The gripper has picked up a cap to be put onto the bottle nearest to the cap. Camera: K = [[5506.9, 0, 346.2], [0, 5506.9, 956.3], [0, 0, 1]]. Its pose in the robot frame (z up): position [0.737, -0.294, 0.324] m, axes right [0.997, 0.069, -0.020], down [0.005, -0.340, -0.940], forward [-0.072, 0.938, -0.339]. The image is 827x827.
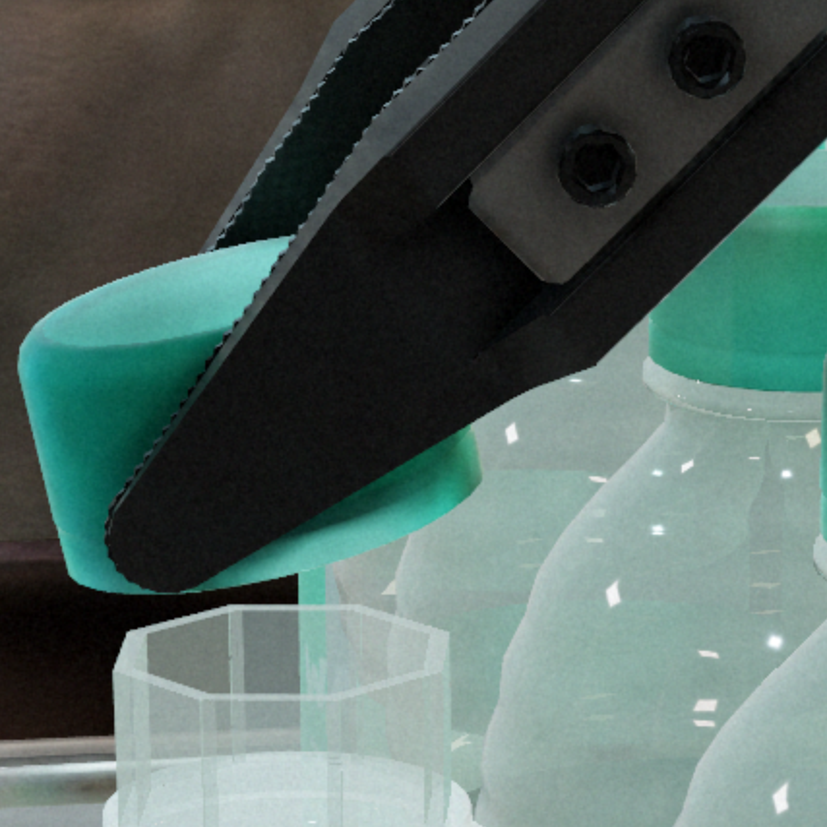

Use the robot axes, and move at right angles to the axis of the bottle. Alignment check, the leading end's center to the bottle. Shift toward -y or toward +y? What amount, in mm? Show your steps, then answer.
Move to the right ≈ 0.3 mm, along [1.00, 0.09, 0.00]
Move further from the camera ≈ -0.9 mm, along [-0.09, 1.00, 0.00]
y: 0.3 × 0.09 + -0.9 × 1.0 = -0.9 mm
So: 0.9 mm -y

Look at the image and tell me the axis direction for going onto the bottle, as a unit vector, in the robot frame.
[0.00, 0.00, -1.00]

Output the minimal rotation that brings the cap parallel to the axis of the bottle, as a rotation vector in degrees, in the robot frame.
[-1, 12, 0]

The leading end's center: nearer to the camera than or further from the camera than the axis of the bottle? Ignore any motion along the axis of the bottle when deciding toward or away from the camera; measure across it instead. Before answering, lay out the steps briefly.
Leading end at [276, 523], bottle at [283, 650]
Gap along the axis ≈ 9.3 mm
Pushed straight on, it lands at [279, 647]
Its miss has a component of 3.4 px further from the camera
Scale that way ≈ 3.95 px/mm
Offset = 3.4 / 3.95 = 0.9 mm
So: Further

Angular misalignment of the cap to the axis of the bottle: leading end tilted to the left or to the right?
Right

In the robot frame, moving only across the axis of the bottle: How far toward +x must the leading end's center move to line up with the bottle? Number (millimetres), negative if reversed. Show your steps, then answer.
Move to the right ≈ 0.3 mm, along [1.00, 0.09, 0.00]
Move further from the camera ≈ -0.9 mm, along [-0.09, 1.00, 0.00]
x: 0.3 × 1.0 + -0.9 × -0.09 = 0.4 mm
So: 0.4

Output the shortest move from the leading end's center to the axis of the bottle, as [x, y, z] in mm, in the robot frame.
[0.4, -0.8, 0.0]

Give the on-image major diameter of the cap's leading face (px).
426

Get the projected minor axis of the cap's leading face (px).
108

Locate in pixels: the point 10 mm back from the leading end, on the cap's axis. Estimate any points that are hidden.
[243, 391]

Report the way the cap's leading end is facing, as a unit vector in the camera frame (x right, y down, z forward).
[0.23, 0.92, 0.33]

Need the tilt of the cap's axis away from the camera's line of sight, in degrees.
75

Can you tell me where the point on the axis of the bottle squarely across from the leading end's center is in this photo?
[280, 526]
